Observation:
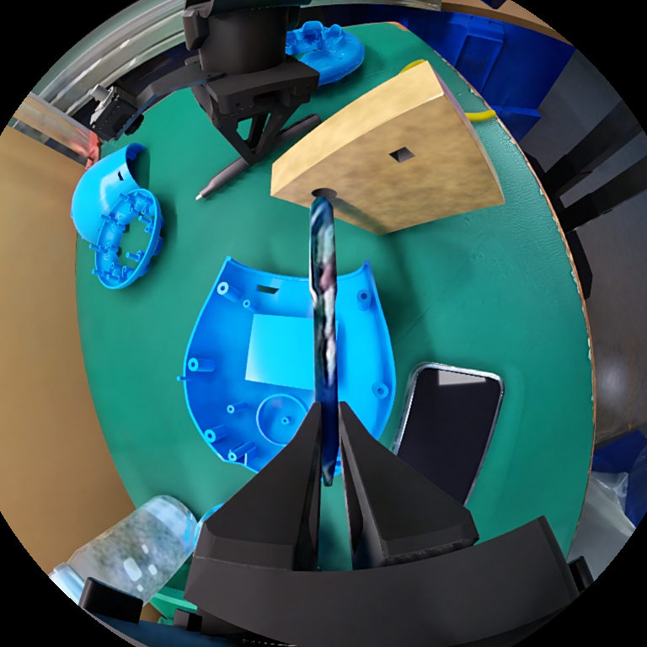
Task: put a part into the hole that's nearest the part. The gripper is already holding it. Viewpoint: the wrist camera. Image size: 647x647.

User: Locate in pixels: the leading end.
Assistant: (321, 198)

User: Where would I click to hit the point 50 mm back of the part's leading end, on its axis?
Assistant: (323, 288)

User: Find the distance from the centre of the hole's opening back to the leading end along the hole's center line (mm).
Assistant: 3.2 mm

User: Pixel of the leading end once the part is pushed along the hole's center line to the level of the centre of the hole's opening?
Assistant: (321, 193)

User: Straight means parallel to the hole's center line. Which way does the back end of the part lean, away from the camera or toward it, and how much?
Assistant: Toward the camera, 6 degrees.

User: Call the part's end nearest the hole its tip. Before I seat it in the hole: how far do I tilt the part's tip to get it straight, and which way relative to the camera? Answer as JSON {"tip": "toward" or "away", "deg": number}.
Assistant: {"tip": "toward", "deg": 6}

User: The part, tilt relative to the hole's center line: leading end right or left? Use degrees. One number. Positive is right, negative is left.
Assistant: 0

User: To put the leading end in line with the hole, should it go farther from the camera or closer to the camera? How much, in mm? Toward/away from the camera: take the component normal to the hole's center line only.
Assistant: farther, 0.4 mm
